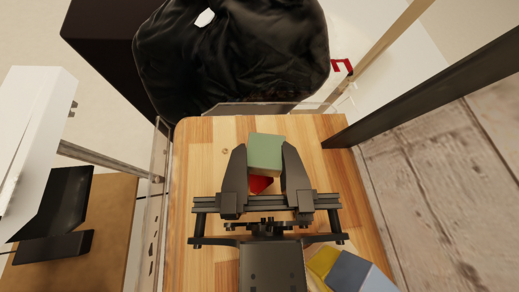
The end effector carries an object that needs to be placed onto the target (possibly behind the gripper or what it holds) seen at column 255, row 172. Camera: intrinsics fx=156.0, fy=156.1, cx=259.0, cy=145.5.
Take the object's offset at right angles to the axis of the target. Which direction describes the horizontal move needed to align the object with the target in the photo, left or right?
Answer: Left
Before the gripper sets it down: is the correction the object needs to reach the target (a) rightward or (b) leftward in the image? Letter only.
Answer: b
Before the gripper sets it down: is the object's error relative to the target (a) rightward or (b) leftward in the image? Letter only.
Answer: a
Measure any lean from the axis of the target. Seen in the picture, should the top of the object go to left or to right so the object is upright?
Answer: right
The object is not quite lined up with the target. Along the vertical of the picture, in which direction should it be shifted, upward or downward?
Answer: Downward
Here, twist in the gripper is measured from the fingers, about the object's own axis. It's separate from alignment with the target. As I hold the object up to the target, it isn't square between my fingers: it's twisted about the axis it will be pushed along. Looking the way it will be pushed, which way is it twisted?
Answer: Clockwise
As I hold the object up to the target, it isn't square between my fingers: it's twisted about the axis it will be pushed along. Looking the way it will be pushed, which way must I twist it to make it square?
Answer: Counterclockwise
